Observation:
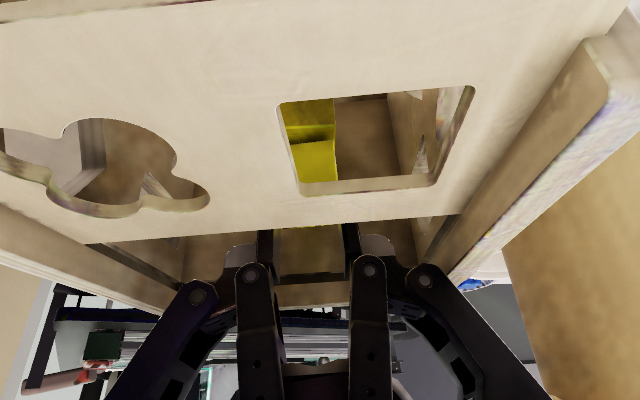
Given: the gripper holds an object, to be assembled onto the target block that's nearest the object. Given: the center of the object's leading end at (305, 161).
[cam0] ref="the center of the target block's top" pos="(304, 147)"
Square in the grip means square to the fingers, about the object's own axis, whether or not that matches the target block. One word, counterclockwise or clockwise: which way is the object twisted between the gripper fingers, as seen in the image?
counterclockwise
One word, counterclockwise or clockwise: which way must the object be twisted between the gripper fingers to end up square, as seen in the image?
clockwise
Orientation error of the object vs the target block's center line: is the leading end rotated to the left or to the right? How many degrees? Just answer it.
left, 1°
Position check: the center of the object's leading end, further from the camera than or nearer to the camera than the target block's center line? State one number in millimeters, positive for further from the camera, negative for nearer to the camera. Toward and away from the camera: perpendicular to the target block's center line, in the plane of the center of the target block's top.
+4.0
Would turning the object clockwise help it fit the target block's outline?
Yes.
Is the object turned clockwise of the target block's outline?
No.
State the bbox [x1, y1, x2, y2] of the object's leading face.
[267, 139, 337, 180]
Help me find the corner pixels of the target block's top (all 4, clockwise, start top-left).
(269, 128), (336, 125), (334, 162), (278, 165)
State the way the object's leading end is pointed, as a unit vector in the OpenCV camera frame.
[-0.06, -0.88, 0.48]
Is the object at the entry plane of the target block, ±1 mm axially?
no
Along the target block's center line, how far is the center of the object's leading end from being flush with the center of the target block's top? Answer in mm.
5.6 mm
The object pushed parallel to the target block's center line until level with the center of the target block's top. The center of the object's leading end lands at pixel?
(304, 152)
